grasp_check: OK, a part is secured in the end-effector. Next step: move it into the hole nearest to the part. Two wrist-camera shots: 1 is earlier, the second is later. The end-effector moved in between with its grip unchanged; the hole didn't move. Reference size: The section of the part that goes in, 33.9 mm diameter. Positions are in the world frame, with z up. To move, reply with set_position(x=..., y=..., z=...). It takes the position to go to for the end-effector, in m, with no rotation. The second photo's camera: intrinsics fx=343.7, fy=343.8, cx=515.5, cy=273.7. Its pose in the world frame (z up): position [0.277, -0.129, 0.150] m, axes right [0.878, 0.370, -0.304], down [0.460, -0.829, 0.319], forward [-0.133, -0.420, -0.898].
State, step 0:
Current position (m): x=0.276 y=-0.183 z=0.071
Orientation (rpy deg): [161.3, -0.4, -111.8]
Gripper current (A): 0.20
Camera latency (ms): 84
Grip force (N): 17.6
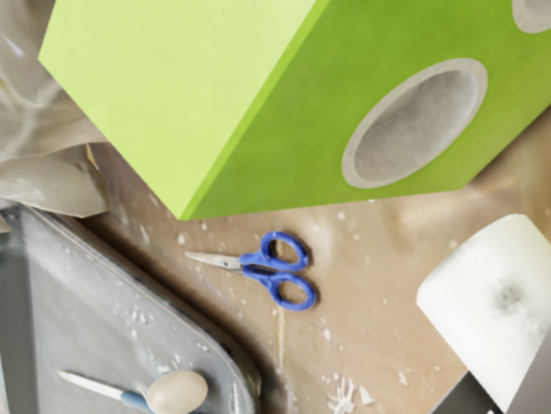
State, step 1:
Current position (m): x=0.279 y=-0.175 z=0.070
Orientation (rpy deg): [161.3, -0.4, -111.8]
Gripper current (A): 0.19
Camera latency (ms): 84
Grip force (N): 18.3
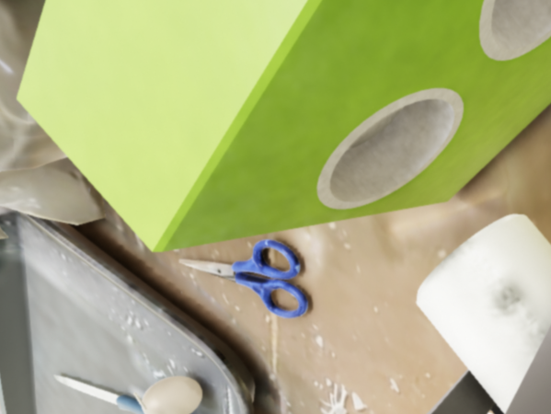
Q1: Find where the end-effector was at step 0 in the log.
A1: x=0.276 y=-0.183 z=0.071
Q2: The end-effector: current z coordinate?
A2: 0.070
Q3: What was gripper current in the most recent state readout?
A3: 0.19 A
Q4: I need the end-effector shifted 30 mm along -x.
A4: set_position(x=0.249, y=-0.175, z=0.070)
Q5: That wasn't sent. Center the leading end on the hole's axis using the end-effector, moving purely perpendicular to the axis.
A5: set_position(x=0.280, y=-0.174, z=0.070)
